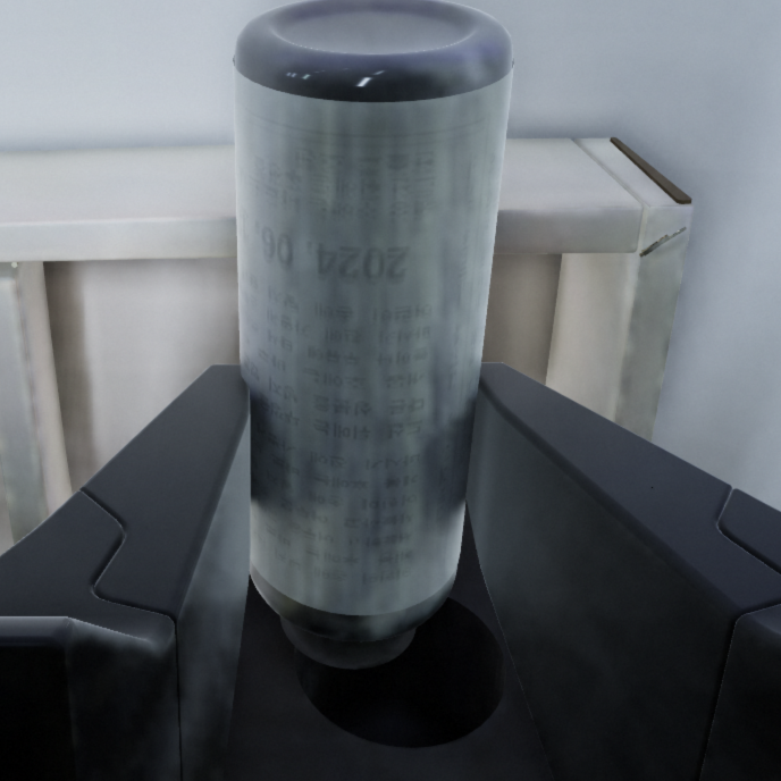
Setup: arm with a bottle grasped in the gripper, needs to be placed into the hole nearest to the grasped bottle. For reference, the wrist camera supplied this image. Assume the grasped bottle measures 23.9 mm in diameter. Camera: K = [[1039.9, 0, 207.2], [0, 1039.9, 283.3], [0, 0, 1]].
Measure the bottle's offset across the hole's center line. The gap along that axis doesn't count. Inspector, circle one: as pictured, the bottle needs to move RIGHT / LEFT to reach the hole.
Right
